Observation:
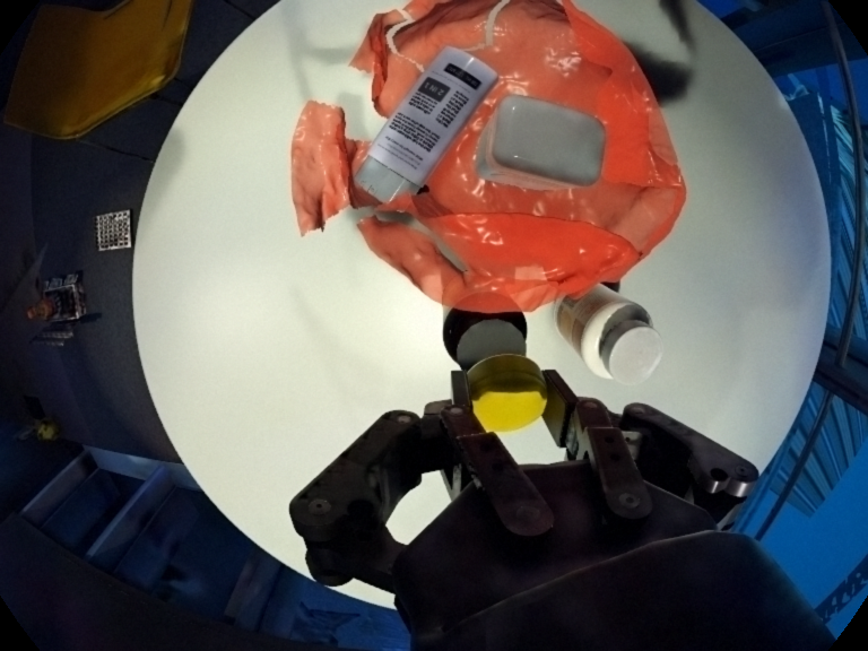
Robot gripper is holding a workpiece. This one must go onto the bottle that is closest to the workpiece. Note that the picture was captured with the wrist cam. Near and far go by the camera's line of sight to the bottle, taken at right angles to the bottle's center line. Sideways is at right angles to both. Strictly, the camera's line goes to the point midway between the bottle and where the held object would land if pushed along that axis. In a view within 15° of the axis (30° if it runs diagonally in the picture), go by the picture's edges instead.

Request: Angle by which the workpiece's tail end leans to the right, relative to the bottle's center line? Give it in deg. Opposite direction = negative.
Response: -6

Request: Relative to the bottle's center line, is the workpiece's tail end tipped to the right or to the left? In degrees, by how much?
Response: left, 6 degrees

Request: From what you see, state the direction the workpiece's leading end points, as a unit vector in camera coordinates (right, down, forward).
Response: [0.00, -0.60, 0.80]

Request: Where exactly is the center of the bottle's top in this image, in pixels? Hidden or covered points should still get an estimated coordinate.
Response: (492, 353)

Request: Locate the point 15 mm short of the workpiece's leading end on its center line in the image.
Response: (507, 408)

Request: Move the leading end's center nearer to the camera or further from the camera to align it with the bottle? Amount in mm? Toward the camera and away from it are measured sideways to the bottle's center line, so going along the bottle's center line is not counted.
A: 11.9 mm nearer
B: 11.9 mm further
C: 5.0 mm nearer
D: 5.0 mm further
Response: A

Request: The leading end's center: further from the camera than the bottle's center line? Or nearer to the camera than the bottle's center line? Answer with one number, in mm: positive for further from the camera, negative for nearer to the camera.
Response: +11.9

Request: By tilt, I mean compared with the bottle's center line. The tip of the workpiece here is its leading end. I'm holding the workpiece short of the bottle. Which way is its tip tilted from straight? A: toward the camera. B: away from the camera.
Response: A

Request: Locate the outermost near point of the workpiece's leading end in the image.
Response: (492, 356)

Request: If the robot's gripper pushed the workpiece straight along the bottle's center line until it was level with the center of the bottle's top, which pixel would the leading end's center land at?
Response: (498, 372)

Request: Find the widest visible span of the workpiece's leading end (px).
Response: 81 px

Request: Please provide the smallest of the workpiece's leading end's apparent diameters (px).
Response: 55 px

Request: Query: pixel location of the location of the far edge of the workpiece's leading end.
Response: (511, 408)

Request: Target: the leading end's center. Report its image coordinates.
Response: (502, 384)

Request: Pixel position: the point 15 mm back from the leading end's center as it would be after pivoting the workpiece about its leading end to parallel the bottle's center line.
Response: (508, 400)
